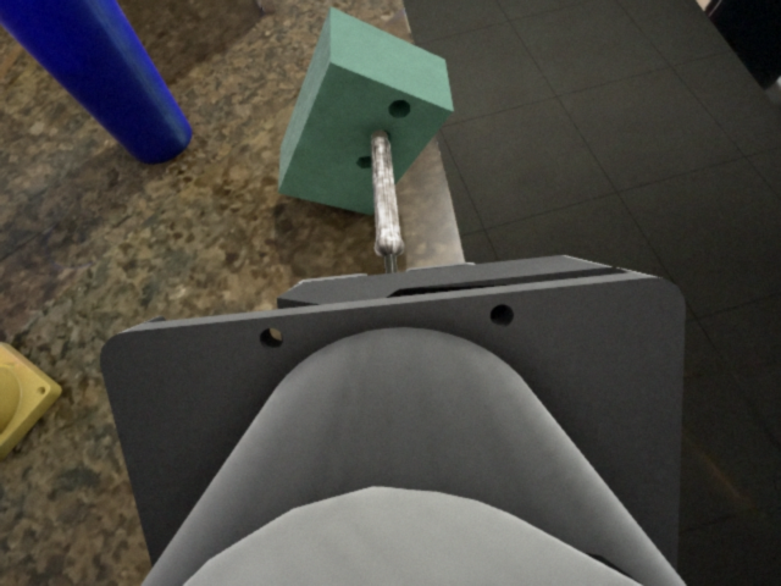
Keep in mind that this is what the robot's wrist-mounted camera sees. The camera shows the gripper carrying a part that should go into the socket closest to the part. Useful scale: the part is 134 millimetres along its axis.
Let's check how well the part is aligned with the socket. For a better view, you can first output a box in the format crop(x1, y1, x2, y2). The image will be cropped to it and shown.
crop(320, 80, 450, 210)
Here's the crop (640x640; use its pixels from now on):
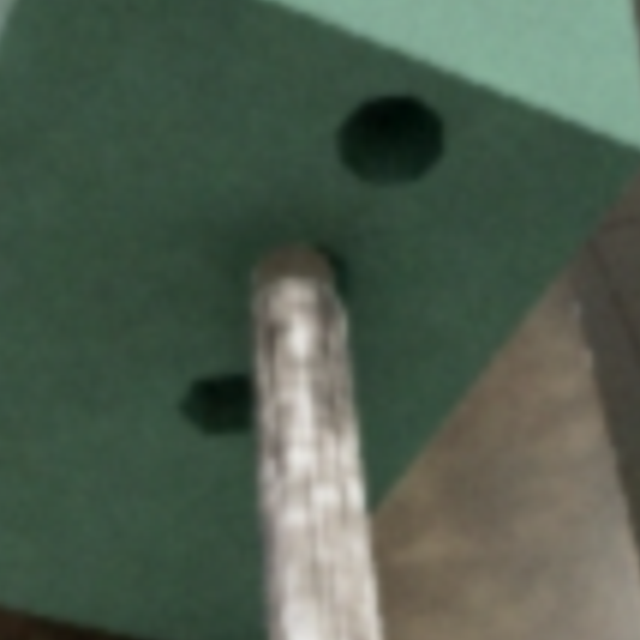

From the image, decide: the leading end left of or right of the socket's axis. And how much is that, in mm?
Left, 0.9 mm

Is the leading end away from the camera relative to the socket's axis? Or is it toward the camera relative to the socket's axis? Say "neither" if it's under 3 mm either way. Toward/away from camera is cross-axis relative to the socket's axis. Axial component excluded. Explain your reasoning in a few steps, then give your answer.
Leading end at (291,267), socket at (301,283)
Gap along the axis ≈ 4.3 mm
Pushed straight in, it lands at (289,236)
Its miss has a component of 47.8 px toward the camera
Scale that way ≈ 6.99 px/mm
Offset = 47.8 / 6.99 = 6.8 mm
Answer: Toward
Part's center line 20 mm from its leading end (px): (305,415)
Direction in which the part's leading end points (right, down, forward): [-0.08, -0.91, 0.40]
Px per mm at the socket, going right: 9.0
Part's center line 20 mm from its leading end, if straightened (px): (301,415)
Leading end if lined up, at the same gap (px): (303,313)
